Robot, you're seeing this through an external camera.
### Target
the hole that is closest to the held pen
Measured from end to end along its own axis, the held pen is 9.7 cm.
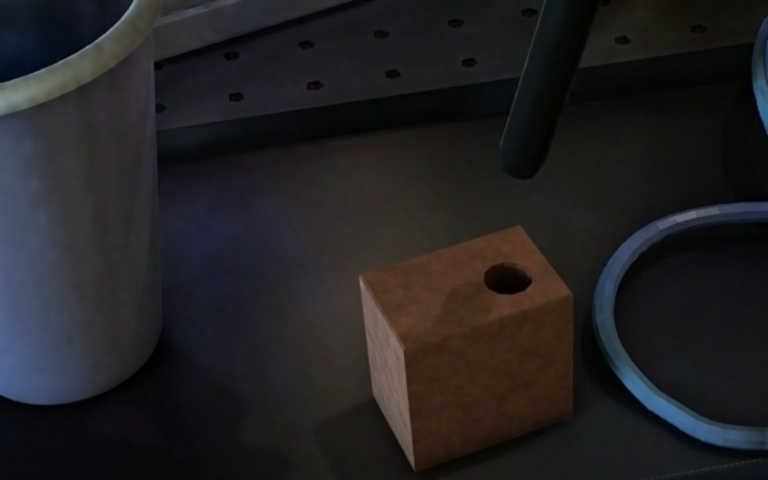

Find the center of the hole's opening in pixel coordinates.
[508, 278]
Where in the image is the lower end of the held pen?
[518, 166]
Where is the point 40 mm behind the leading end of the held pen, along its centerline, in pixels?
[565, 23]
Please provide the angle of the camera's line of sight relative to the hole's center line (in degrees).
49°
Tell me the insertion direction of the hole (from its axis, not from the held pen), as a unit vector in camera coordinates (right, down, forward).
[0.08, 0.77, 0.63]
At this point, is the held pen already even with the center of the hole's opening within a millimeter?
no
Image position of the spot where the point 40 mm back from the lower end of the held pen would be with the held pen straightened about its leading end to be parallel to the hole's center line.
[515, 10]
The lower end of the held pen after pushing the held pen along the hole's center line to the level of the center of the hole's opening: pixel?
[521, 268]
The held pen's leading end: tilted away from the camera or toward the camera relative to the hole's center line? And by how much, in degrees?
away, 5°
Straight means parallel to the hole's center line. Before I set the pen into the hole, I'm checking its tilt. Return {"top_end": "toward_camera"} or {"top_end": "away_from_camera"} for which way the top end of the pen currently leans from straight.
{"top_end": "toward_camera"}
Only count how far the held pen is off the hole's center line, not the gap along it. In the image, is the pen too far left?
No
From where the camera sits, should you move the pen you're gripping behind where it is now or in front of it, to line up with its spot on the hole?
In front
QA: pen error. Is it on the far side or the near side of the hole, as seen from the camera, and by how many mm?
Far side, 3.4 mm
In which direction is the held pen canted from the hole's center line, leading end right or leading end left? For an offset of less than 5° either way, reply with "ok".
left
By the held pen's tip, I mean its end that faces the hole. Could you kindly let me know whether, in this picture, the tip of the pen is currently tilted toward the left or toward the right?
The tip is tilted toward the left.
